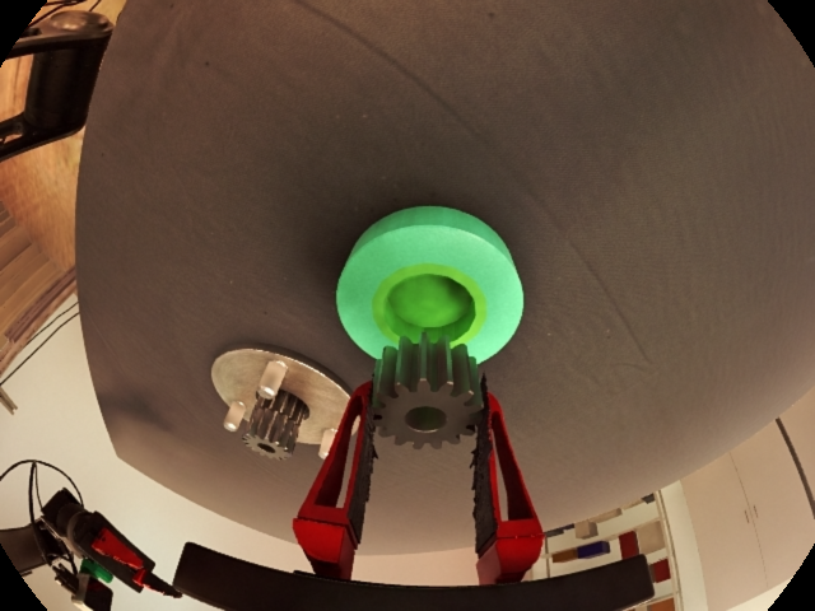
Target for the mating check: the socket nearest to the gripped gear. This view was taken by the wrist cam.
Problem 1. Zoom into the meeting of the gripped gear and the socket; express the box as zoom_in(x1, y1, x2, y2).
zoom_in(330, 240, 550, 460)
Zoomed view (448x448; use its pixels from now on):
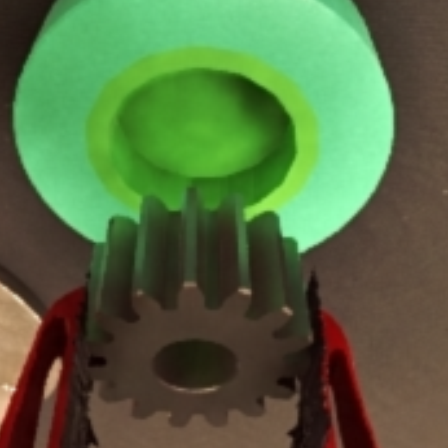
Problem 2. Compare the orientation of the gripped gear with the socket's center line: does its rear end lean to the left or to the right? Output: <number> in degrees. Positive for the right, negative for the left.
+2
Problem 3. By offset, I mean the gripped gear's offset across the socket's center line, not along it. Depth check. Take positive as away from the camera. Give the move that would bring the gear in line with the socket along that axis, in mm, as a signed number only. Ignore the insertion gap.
-2
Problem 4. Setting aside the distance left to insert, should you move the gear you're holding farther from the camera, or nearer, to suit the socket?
Nearer
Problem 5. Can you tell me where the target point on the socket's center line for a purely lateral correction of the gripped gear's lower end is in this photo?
[196, 261]
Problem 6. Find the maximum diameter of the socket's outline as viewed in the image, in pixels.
190 px
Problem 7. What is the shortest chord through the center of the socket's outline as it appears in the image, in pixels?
147 px
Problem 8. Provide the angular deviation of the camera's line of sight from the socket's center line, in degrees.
40 degrees
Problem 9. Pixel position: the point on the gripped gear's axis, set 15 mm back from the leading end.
[195, 323]
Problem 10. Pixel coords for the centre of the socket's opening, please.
[202, 148]
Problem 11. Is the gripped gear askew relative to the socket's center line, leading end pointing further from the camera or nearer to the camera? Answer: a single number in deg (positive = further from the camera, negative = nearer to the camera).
+5
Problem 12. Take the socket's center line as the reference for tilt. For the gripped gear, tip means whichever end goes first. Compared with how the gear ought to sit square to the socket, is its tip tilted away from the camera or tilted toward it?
Away from the camera
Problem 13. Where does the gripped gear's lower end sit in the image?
[196, 268]
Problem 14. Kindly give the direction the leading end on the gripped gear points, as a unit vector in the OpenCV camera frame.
[0.05, -0.54, 0.84]
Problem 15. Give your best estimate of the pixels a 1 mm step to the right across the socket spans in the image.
4.1
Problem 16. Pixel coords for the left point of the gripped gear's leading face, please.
[92, 264]
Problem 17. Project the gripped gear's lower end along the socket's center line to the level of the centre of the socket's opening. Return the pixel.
[202, 154]
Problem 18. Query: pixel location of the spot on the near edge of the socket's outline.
[205, 67]
